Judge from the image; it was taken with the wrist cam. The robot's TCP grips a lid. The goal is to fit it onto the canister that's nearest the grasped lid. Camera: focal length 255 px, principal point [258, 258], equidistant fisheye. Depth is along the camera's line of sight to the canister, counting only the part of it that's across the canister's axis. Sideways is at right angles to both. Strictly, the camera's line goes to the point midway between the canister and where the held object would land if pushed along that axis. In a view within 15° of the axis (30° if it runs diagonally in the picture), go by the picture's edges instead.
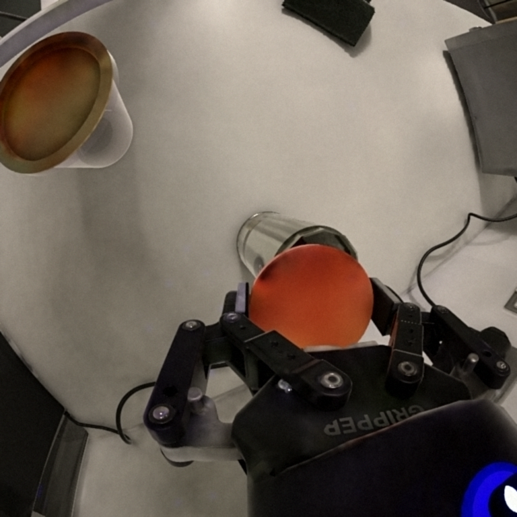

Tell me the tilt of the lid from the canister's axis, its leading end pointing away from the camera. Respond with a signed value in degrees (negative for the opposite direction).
+15

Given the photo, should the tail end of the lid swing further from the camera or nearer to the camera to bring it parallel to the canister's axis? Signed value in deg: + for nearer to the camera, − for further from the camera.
-15

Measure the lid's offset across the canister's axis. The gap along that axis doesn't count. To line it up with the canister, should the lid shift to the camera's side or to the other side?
the other side

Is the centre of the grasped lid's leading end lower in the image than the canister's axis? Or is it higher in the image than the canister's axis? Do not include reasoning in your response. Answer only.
Lower
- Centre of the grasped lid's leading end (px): [310, 306]
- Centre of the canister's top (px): [321, 277]
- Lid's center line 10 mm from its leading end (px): [314, 311]
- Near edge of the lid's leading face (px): [262, 268]
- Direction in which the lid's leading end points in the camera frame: [-0.02, -0.15, 0.99]
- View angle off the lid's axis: 23 degrees
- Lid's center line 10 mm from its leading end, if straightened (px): [318, 312]
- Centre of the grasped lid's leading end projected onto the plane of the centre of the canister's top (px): [295, 291]
